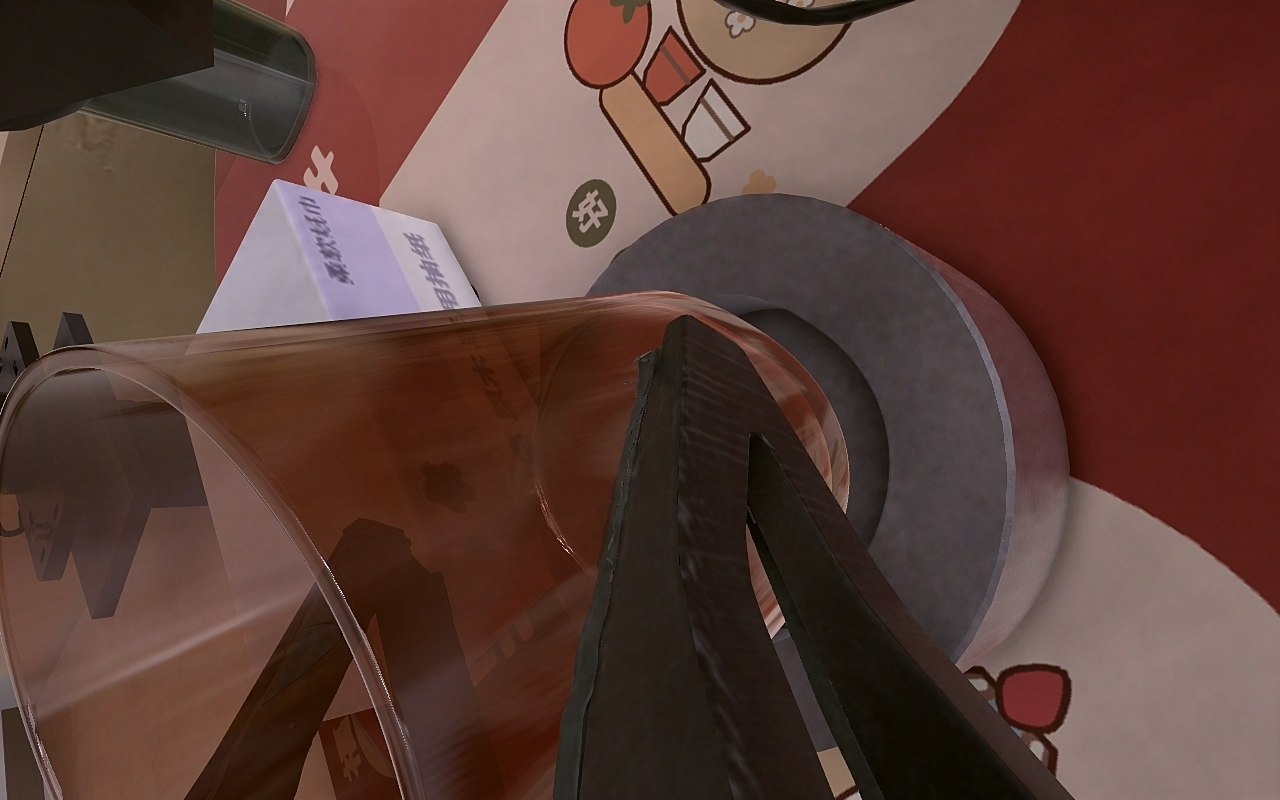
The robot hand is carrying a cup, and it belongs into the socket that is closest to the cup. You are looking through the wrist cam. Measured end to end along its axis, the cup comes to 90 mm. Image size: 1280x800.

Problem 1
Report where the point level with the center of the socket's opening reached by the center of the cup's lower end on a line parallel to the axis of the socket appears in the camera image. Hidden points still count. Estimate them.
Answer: (715, 468)

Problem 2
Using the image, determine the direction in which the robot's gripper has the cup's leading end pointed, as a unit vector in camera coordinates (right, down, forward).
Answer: [0.54, -0.19, 0.82]

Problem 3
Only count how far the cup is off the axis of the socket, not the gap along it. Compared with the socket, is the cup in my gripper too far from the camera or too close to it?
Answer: It's too far from the camera.

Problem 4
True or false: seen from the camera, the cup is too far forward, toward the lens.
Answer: False

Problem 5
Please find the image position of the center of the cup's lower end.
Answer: (676, 468)

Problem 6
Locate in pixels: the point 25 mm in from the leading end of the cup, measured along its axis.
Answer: (596, 510)

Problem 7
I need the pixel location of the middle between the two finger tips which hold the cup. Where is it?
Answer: (512, 460)

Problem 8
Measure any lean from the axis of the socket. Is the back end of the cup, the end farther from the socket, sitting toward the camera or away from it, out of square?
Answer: Toward the camera

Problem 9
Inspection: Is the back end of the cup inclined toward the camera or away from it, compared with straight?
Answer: The back end is inclined 5° toward the camera.

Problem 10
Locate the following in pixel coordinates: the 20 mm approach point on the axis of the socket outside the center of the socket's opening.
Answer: (655, 467)

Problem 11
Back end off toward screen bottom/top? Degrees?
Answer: Toward screen bottom, 14°

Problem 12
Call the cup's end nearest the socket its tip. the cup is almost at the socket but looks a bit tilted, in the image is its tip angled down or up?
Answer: its tip is angled up.
